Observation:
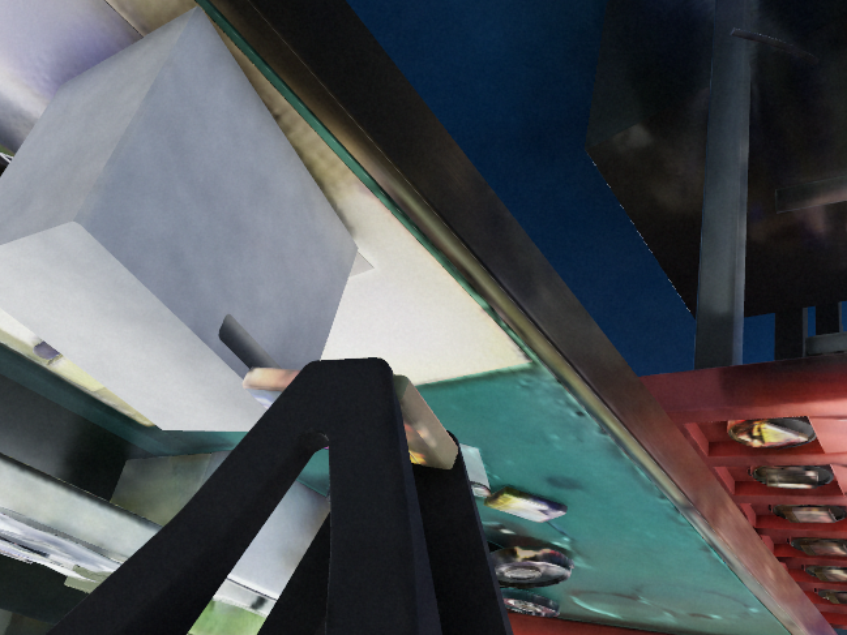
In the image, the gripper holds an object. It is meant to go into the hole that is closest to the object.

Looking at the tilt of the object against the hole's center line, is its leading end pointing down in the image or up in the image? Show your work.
Leading end at (277, 408)
30 mm back along its center line: (413, 423)
If it were straight, that would be at (418, 406)
The difference has a component of 16.2 px down in the image
At about 5.99 px/mm, that's 16.2 / 5.99 = 2.7 mm
Its tail end leans asin(2.7 / 30) = 5° that way, so its leading end points up in the image
Final answer: Up
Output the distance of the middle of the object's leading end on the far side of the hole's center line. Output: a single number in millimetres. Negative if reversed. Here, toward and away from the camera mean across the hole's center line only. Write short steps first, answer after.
Leading end at (277, 408), hole at (258, 360)
Gap along the axis ≈ 6.2 mm
Pushed straight in, it lands at (253, 408)
Its miss has a component of 7.4 px closer to the camera
Scale that way ≈ 3.14 px/mm
Offset = 7.4 / 3.14 = 2.4 mm
Final answer: -2.4
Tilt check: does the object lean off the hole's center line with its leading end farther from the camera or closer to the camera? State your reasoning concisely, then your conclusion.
Leading end at (277, 408)
30 mm back along its center line: (413, 423)
If it were straight, that would be at (418, 406)
The difference has a component of 4.6 px closer to the camera
At about 2.71 px/mm, that's 4.6 / 2.71 = 1.7 mm
Its tail end leans asin(1.7 / 30) = 3° that way, so its leading end points farther from the camera
Final answer: Farther
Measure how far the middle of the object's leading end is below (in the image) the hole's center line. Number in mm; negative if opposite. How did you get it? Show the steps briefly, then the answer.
Leading end at (277, 408), hole at (258, 360)
Gap along the axis ≈ 6.2 mm
Pushed straight in, it lands at (253, 408)
Its miss has a component of 47.8 px down in the image
Scale that way ≈ 4.9 px/mm
Offset = 47.8 / 4.9 = 9.8 mm
Final answer: 9.8
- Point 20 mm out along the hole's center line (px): (341, 354)
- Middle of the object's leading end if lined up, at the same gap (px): (282, 359)
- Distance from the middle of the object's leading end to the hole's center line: 10.0 mm
